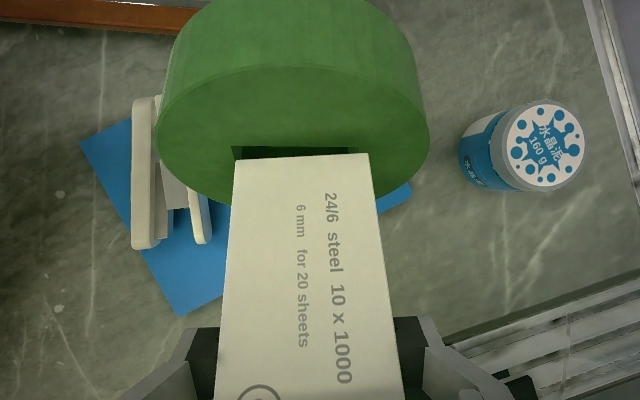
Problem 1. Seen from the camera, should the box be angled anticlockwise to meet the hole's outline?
No
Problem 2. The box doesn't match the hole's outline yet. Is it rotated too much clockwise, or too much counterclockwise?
It's rotated too much counterclockwise.
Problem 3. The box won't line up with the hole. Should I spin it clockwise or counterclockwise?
Spin it 5.1° clockwise.
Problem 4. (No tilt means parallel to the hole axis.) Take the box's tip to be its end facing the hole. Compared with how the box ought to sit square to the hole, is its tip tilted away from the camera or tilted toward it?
Away from the camera
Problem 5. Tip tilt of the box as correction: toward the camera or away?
As correction, the tip should be tilted 5.8° toward the camera.
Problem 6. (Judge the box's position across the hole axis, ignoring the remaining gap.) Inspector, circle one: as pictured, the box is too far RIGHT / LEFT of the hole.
Right
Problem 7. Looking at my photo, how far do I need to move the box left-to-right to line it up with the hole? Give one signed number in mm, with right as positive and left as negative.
-4.1 mm
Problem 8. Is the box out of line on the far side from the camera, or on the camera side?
On the camera side, 6.9 mm.
